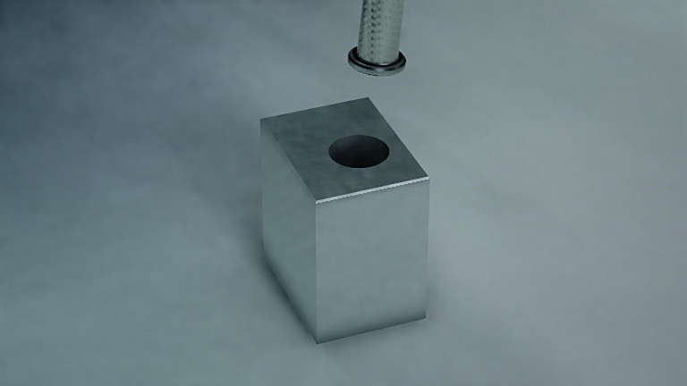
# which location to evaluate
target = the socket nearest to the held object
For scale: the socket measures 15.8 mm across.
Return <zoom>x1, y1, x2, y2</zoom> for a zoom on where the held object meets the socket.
<zoom>260, 0, 530, 270</zoom>
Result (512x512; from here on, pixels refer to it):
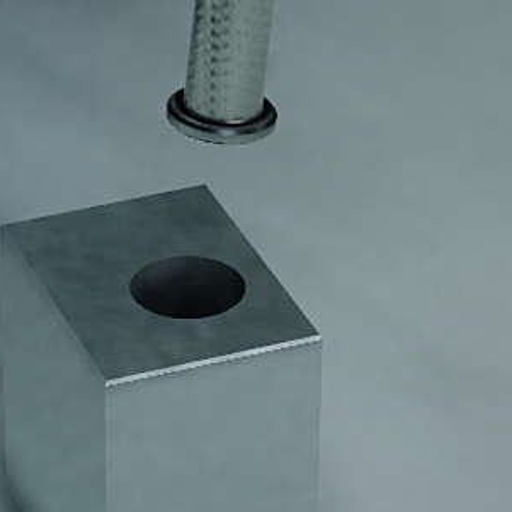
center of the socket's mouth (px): (187, 287)
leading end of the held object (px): (220, 120)
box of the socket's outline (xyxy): [130, 256, 245, 318]
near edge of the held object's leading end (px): (221, 145)
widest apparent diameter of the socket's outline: 116 px
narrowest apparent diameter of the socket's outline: 62 px
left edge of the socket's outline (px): (129, 286)
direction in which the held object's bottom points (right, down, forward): [-0.10, 0.86, 0.50]
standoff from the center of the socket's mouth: 20.7 mm
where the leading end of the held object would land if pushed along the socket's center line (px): (219, 249)
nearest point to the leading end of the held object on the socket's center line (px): (188, 156)
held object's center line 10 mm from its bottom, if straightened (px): (221, 56)
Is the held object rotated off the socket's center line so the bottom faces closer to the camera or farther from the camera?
closer
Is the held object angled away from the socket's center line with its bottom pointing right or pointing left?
left
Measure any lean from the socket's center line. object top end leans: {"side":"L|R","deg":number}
{"side":"R","deg":6}
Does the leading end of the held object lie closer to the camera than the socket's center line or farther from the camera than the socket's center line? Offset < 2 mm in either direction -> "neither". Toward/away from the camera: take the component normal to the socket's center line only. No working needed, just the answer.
farther
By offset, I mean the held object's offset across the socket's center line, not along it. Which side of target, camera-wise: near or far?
Far.
